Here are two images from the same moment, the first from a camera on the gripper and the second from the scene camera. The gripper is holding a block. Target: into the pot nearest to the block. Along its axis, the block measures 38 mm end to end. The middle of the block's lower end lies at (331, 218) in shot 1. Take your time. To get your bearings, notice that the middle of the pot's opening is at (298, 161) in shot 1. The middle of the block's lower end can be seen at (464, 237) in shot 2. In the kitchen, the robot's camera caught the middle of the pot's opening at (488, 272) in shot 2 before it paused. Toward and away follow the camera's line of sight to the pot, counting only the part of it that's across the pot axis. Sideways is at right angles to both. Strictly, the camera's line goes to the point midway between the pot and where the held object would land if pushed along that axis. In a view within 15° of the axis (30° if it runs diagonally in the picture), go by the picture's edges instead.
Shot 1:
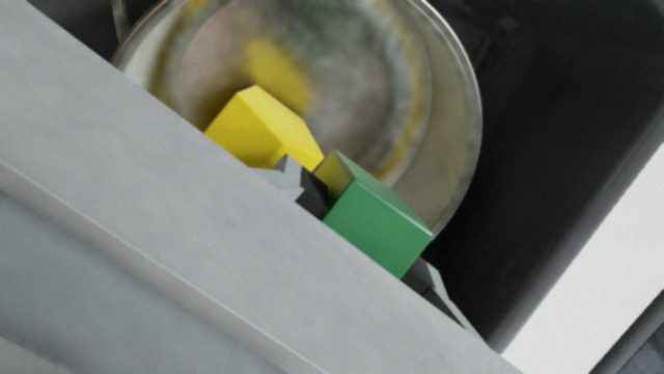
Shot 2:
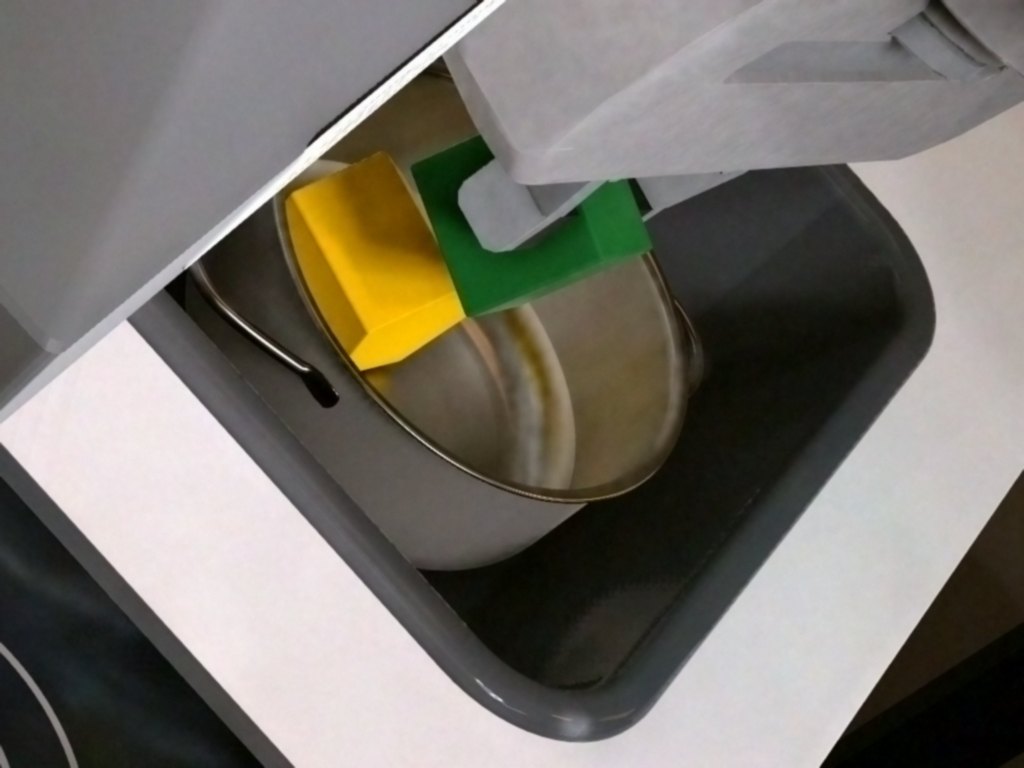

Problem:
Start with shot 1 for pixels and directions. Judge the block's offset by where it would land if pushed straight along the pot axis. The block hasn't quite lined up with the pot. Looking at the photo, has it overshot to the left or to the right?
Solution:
It has overshot to the right.
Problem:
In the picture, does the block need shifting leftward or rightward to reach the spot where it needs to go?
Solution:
It needs shifting leftward.
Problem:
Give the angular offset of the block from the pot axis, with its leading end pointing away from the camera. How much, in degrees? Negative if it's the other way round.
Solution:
17
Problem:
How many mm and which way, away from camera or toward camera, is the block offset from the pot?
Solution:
15.8 mm away from the camera.
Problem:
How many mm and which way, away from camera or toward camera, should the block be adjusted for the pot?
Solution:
15.8 mm toward the camera.
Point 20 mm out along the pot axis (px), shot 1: (304, 195)
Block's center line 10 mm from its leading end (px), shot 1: (335, 228)
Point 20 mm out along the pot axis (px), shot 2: (541, 227)
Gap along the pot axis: 12.0 mm
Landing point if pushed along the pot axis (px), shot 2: (433, 264)
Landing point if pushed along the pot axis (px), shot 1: (326, 197)
